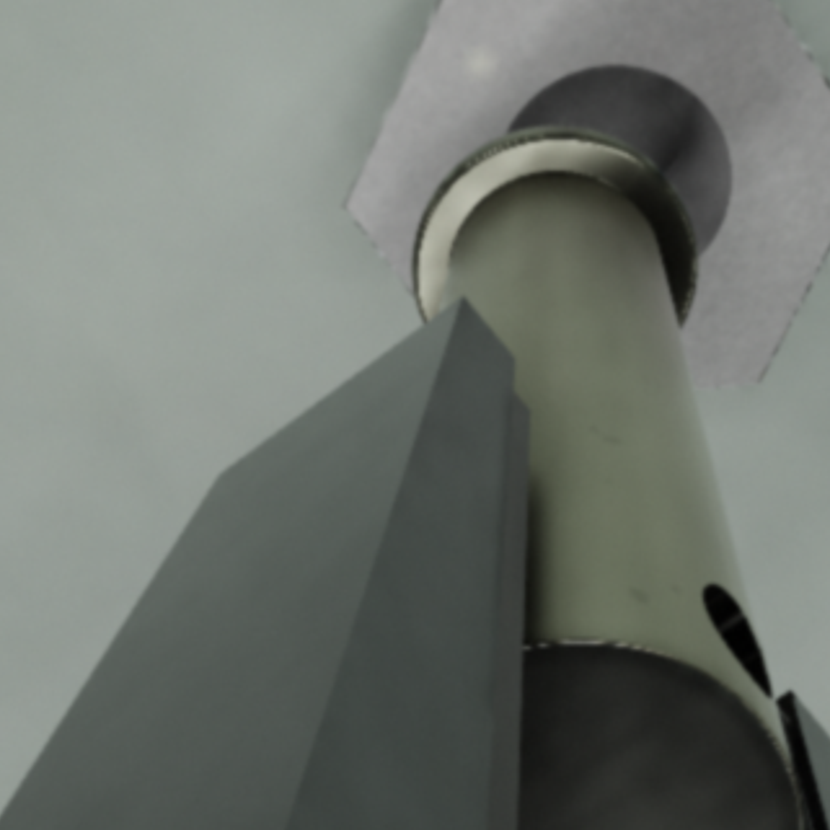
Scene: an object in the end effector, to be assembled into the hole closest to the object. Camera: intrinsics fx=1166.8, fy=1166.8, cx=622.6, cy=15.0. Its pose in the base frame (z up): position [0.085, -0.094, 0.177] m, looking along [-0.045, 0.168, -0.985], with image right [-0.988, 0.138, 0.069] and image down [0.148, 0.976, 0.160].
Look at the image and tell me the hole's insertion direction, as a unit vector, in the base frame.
[0.00, 0.00, -1.00]
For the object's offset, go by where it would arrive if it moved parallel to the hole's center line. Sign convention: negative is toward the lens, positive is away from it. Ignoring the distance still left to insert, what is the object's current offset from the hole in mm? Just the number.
-1
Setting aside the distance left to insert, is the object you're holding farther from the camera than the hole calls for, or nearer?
Nearer
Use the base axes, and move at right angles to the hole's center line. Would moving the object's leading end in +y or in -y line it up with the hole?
+y
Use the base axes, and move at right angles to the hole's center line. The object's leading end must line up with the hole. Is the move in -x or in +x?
-x
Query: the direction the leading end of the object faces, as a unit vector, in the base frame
[-0.01, -0.01, -1.00]
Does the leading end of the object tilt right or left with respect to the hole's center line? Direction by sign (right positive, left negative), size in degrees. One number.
0
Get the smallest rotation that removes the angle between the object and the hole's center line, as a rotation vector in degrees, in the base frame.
[0, 0, 0]
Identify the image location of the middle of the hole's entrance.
x=614, y=181
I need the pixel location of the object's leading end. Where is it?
x=555, y=258
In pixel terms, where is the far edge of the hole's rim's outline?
x=626, y=293
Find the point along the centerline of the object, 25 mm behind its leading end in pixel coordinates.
x=558, y=385
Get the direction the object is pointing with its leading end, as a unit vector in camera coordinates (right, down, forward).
[-0.06, -0.17, 0.98]
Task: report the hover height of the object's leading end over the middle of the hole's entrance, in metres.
0.026 m
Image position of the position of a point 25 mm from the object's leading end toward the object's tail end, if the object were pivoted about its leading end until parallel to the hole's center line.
x=559, y=382
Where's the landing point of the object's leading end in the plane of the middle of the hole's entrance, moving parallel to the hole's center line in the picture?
x=553, y=177
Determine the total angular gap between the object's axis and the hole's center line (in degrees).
1 degree
